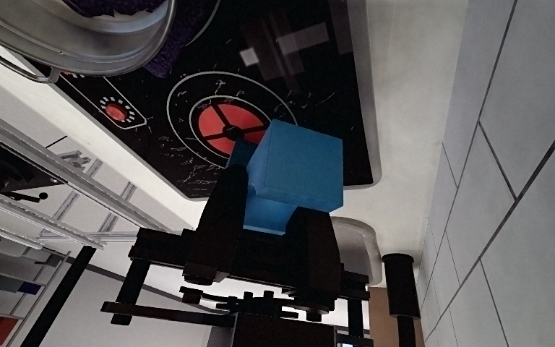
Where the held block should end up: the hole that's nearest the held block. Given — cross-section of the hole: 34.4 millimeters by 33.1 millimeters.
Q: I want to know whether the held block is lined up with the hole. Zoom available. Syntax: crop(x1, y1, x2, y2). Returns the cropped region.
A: crop(190, 100, 380, 290)
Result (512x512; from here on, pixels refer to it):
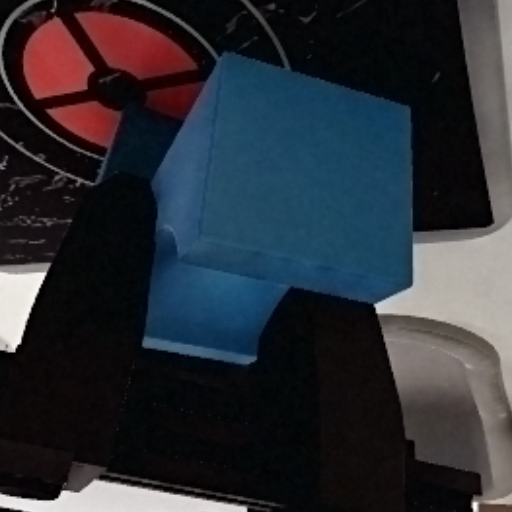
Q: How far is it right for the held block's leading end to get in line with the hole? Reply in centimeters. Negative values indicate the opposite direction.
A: 0.11
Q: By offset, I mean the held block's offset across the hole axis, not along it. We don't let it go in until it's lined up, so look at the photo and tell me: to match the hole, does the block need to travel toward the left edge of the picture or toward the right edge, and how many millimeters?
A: Toward the right edge, 1.1 mm
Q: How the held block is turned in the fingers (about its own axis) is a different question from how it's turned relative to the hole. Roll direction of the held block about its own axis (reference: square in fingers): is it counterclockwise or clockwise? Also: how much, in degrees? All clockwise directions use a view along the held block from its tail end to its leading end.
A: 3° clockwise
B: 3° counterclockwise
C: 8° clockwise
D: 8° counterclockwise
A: B
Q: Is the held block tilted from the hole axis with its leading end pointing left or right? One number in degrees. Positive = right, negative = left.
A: 1
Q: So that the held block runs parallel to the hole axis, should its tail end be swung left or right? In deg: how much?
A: Right, 1°
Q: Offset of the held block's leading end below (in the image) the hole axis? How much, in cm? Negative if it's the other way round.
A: 0.18
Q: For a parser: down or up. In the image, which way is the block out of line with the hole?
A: down
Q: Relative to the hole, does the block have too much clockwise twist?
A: No.
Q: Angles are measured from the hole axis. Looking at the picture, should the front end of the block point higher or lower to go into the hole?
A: lower
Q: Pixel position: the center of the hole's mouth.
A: [183, 295]
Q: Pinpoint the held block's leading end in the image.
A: [188, 288]
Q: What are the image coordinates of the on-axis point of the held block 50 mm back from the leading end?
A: [281, 199]
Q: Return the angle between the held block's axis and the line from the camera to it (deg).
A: 22°
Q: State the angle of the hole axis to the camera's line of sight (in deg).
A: 29°
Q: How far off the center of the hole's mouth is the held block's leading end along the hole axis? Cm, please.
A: 0.74 cm
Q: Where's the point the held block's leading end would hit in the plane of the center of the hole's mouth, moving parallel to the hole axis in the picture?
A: [178, 302]
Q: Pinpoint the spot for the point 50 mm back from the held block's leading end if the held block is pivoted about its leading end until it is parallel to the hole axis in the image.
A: [289, 156]
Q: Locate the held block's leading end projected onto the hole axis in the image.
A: [193, 281]
